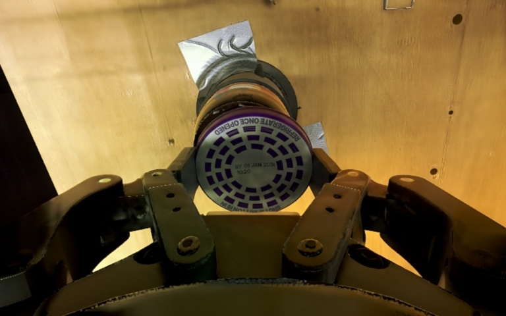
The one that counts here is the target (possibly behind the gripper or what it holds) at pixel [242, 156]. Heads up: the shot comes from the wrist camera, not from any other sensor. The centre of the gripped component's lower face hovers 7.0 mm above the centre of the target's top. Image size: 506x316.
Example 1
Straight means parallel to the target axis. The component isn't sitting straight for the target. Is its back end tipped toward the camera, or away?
Away
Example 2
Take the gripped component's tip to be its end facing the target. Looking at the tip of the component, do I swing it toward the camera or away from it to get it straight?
Away
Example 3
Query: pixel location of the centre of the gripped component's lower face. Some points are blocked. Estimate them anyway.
[254, 161]
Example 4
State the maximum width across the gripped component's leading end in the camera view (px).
118 px
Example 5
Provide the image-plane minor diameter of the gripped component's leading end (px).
100 px
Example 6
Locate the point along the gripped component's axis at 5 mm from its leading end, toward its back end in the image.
[254, 166]
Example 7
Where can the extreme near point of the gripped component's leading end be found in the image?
[255, 105]
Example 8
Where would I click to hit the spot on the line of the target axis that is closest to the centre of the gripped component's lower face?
[242, 160]
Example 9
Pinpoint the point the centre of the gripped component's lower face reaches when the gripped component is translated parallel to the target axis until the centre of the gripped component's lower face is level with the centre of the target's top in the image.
[253, 157]
